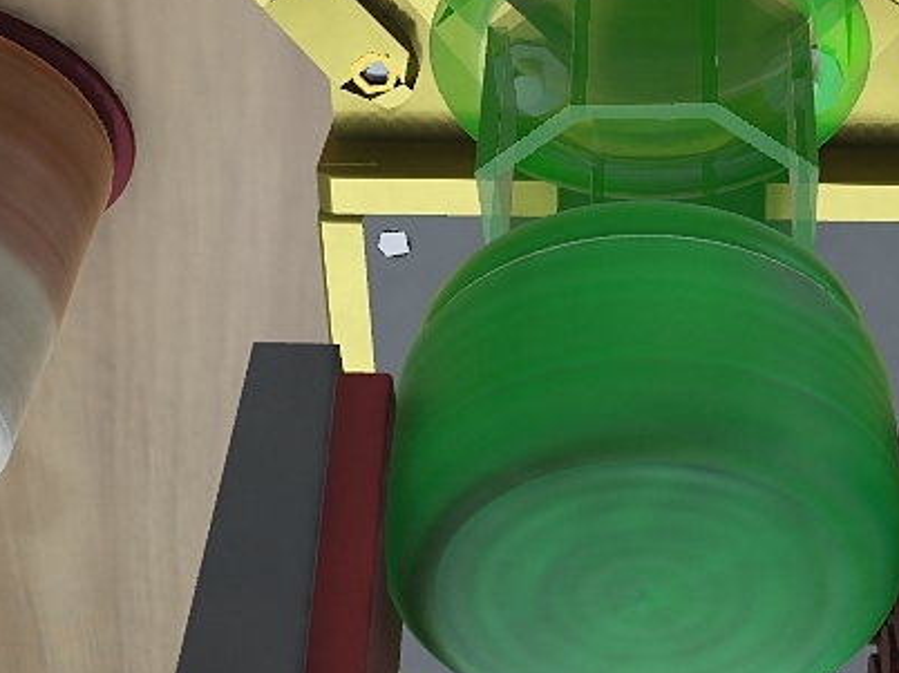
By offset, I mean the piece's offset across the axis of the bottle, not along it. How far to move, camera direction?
2 mm away from the camera.
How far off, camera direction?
2 mm too close to the camera.
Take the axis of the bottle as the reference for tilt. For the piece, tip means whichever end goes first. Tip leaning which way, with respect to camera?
Away from the camera.
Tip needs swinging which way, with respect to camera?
Toward the camera.
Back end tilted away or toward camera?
toward
